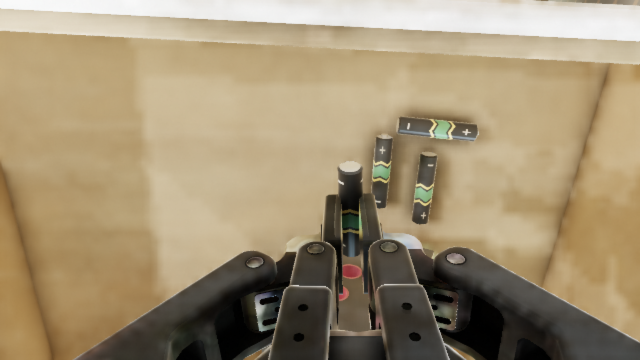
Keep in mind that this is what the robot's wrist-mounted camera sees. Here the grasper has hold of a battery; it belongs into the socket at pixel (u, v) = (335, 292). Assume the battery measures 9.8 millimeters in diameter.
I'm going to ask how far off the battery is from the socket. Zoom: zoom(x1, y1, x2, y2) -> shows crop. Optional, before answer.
zoom(250, 150, 450, 350)
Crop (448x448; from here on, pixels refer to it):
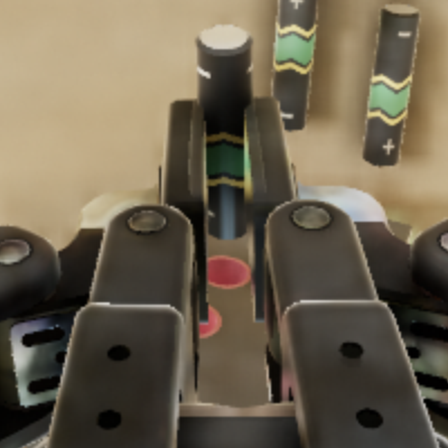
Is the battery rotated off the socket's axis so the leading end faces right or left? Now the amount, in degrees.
4.4° right
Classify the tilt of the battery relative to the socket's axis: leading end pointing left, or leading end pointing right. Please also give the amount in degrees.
4.4° right
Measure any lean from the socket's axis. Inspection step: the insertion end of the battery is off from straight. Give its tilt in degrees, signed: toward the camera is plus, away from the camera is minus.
-10.8°
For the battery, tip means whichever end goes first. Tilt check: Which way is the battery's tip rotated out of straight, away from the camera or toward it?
The tip is rotated 10.8° away from the camera.
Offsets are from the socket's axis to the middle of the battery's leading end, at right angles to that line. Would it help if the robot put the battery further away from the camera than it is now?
Yes
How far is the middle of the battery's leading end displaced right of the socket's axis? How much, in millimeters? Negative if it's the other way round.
6
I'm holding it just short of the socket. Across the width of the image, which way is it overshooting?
To the right.
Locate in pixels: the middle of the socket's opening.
[192, 319]
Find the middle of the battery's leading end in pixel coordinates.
[227, 229]
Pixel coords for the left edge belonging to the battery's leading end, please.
[205, 229]
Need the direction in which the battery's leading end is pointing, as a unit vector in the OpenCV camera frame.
[0.05, 0.84, 0.54]
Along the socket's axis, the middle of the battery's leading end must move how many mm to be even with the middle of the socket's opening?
26 mm
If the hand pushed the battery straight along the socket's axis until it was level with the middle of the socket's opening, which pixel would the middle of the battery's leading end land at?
[218, 338]
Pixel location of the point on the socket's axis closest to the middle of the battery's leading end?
[199, 212]
